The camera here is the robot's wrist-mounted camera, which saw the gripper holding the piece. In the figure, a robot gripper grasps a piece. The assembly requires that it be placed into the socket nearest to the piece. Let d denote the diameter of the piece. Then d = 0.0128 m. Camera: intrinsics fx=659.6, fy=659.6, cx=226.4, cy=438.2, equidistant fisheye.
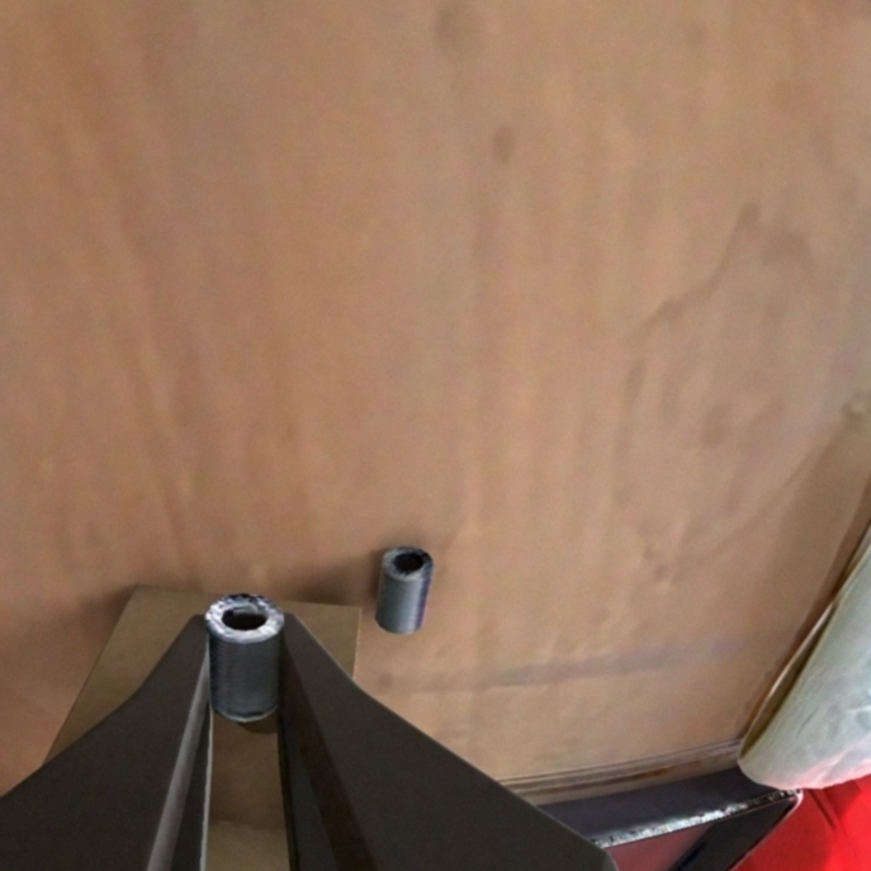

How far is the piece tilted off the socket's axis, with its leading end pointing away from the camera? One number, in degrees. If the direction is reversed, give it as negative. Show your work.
If it were straight, the piece would be seen about 40° from end-on
It's seen about 44° from end-on
Its rear end leans 44 - 40 = 4° away from the camera, so its leading end points toward the camera
=> -4
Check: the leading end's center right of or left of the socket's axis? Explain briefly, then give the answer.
Leading end at (244, 697), socket at (266, 705)
Gap along the axis ≈ 16.1 mm
Pushed straight in, it lands at (247, 749)
Its miss has a component of 20.5 px left
Scale that way ≈ 5.1 px/mm
Offset = 20.5 / 5.1 = 4.0 mm
=> left
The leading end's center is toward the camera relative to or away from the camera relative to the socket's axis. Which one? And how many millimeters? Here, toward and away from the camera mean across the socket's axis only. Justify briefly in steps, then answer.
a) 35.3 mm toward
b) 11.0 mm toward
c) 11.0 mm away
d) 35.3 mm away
Leading end at (244, 697), socket at (266, 705)
Gap along the axis ≈ 16.1 mm
Pushed straight in, it lands at (247, 749)
Its miss has a component of 43.3 px toward the camera
Scale that way ≈ 3.92 px/mm
Offset = 43.3 / 3.92 = 11.0 mm
=> b
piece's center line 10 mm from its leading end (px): (244, 655)
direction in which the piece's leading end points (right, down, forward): [0.02, 0.92, 0.39]
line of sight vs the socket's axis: 39°
